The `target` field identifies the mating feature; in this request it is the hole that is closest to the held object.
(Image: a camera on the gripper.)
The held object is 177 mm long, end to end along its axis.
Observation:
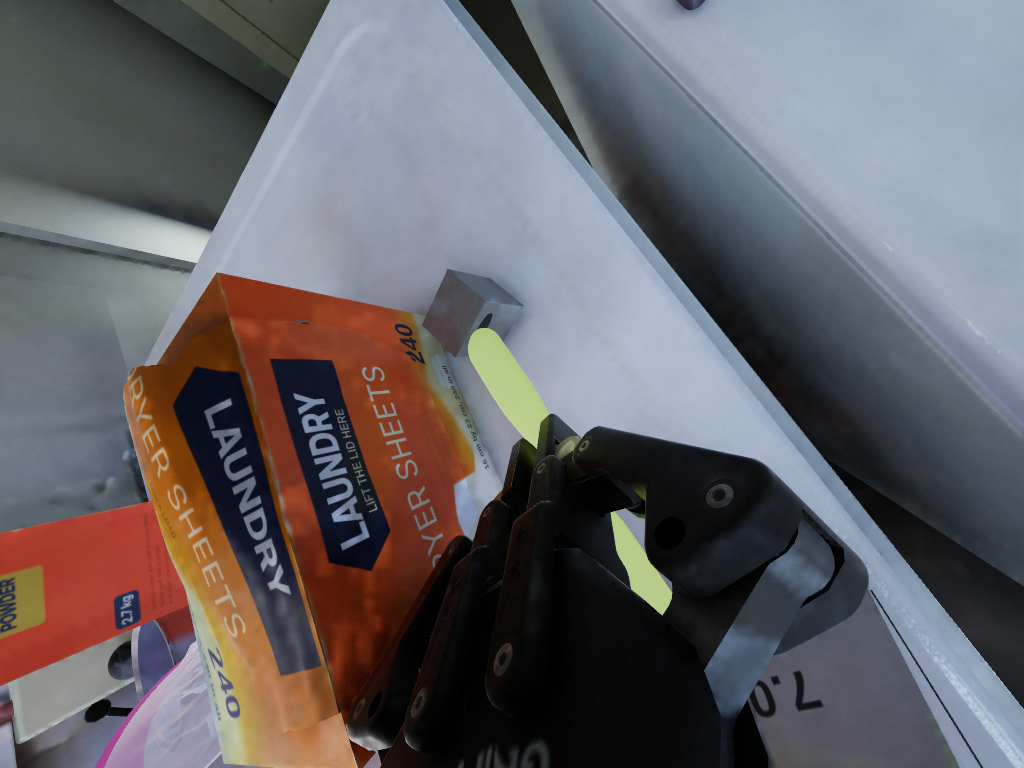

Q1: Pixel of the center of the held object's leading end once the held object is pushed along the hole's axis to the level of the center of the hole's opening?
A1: x=472, y=330
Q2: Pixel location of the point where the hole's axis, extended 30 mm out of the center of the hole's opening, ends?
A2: x=518, y=364
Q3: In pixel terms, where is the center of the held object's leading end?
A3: x=474, y=332
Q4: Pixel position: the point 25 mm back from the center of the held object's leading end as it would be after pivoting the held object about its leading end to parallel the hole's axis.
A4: x=506, y=361
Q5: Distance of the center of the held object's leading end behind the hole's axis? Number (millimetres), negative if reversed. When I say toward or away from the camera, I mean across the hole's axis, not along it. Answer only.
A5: -6.9
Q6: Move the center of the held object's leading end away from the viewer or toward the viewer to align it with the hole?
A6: Away
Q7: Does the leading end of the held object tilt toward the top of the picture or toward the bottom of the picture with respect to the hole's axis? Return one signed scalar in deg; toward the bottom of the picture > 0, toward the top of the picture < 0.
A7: -13
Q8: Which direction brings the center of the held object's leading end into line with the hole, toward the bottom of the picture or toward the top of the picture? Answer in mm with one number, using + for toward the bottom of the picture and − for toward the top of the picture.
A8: -3.3
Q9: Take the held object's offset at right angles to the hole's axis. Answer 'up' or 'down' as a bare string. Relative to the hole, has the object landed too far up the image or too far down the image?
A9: down
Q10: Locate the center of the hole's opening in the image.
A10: x=481, y=330
